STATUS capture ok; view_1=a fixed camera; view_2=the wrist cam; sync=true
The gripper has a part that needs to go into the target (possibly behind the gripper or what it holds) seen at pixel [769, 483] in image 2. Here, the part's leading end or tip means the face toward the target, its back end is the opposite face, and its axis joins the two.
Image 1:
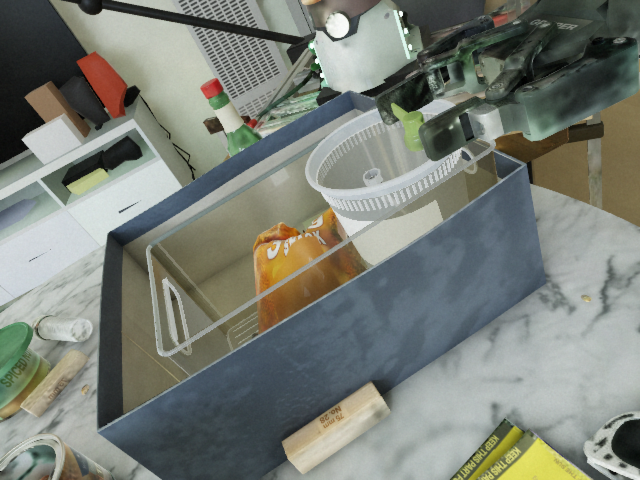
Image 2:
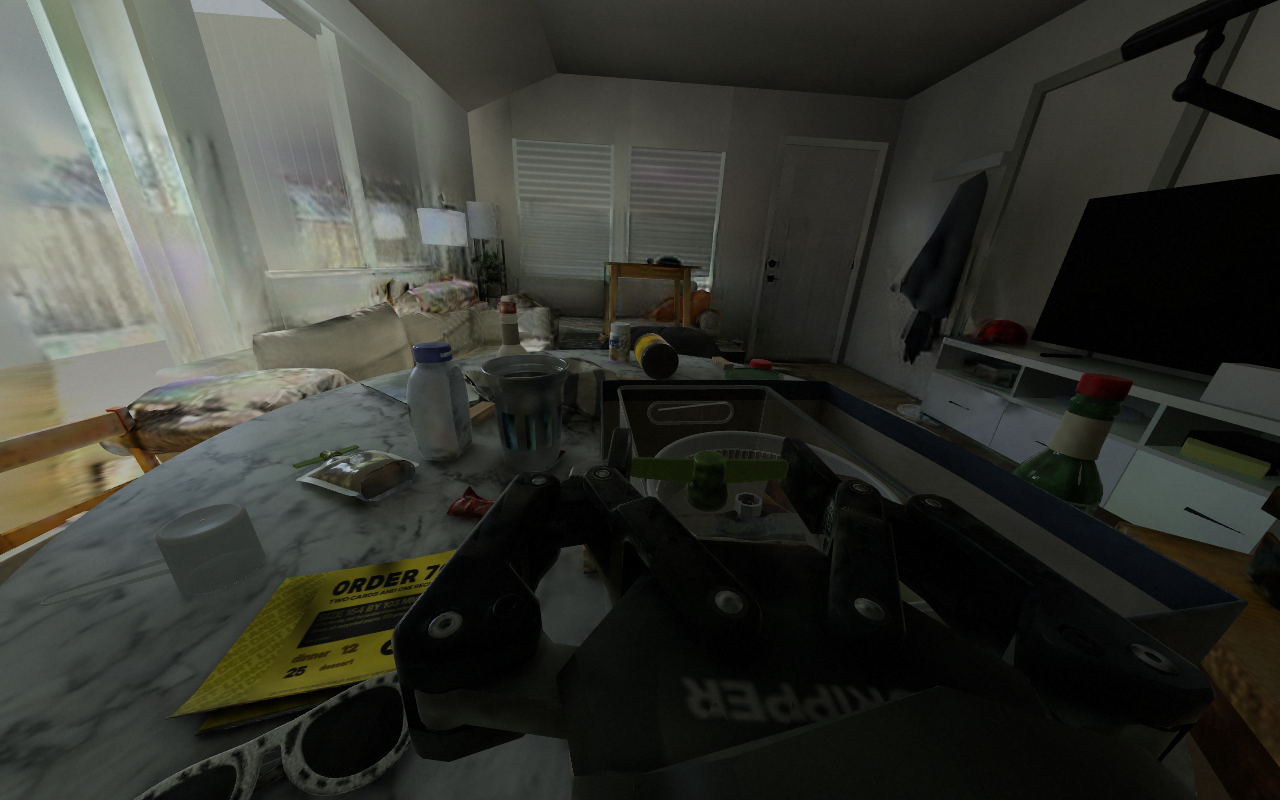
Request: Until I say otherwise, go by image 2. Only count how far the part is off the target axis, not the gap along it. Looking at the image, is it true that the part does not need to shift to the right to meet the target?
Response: No
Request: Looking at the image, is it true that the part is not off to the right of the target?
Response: Yes
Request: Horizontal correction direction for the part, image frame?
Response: right
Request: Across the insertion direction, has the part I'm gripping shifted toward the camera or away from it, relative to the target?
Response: It has shifted toward the camera.
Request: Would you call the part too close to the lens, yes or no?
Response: Yes
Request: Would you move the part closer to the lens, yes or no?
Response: No
